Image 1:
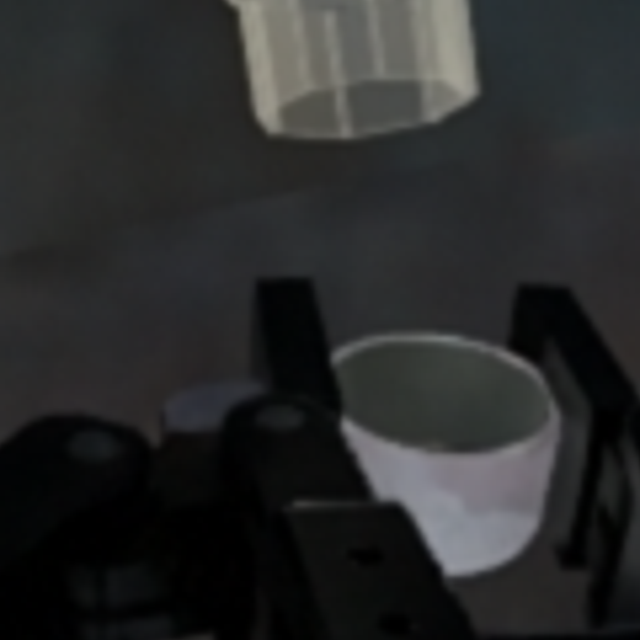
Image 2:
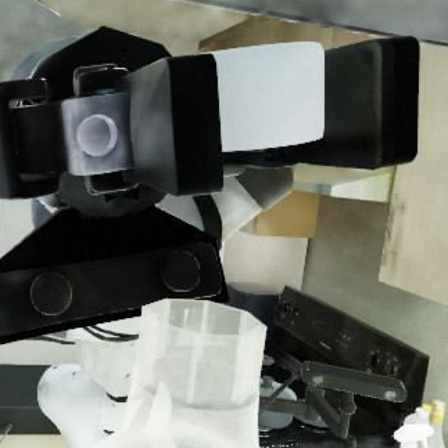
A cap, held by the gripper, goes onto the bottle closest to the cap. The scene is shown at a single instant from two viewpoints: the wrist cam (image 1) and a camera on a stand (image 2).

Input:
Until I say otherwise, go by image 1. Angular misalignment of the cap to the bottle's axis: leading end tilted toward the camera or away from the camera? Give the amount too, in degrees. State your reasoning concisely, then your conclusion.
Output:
Leading end at (438, 392)
10 mm back along its center line: (428, 462)
If it were straight, that would be at (444, 463)
The difference has a component of 1.2 px away from the camera
At about 4.22 px/mm, that's 1.2 / 4.22 = 0.3 mm
Its rear end leans asin(0.3 / 10) = 2° that way, so its leading end points toward the camera
Answer: toward, 2°
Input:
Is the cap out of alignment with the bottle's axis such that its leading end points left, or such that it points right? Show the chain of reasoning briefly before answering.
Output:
Leading end at (438, 392)
10 mm back along its center line: (428, 462)
If it were straight, that would be at (444, 463)
The difference has a component of 16.6 px left
At about 8.1 px/mm, that's 16.6 / 8.1 = 2.0 mm
Its rear end leans asin(2.0 / 10) = 12° that way, so its leading end points right
Answer: right
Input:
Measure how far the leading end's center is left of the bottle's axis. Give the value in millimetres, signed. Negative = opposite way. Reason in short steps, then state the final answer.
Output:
Leading end at (438, 392), bottle at (365, 104)
Gap along the axis ≈ 35.9 mm
Pushed straight on, it lands at (407, 101)
Its miss has a component of 42.0 px right
Scale that way ≈ 9.06 px/mm
Offset = 42.0 / 9.06 = 4.6 mm
Answer: -4.6
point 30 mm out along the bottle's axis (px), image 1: (395, 348)
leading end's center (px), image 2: (240, 141)
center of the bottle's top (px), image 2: (202, 316)
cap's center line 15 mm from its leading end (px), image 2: (237, 63)
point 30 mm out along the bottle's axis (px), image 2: (219, 169)
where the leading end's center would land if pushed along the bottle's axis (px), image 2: (219, 313)
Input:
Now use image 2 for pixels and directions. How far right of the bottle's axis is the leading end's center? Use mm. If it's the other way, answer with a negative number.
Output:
3.3
